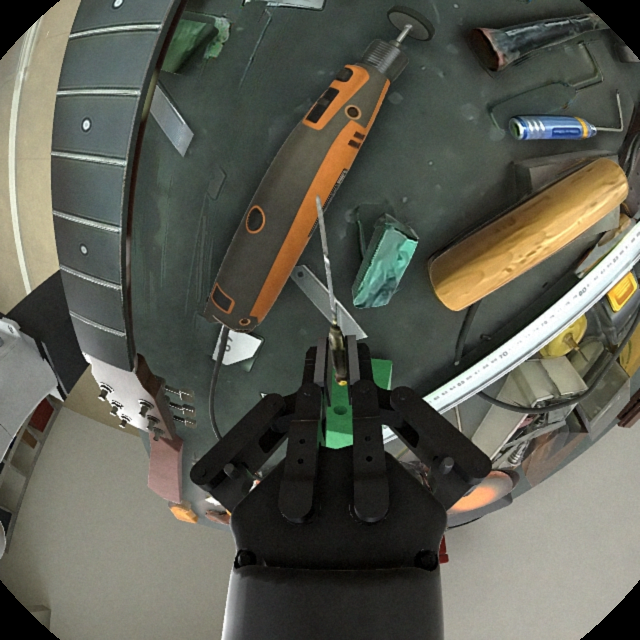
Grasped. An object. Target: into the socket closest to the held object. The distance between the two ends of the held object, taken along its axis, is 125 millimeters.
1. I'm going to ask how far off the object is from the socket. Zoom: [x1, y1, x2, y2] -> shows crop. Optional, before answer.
[290, 340, 390, 440]
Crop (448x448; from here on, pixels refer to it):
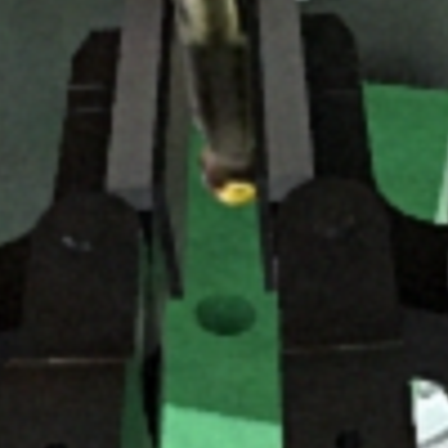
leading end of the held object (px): (233, 188)
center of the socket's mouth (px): (225, 314)
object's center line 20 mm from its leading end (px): (223, 103)
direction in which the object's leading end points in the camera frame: [0.13, 0.76, 0.64]
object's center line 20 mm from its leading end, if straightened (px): (224, 95)
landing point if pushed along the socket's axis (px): (245, 312)
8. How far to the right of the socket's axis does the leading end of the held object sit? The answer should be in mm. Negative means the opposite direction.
+3.5
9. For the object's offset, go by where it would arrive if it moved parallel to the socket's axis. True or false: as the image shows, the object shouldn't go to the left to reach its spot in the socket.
False
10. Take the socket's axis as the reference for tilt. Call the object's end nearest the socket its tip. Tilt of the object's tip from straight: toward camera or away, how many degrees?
Away, 4°
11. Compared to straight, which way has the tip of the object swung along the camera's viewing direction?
Away from the camera
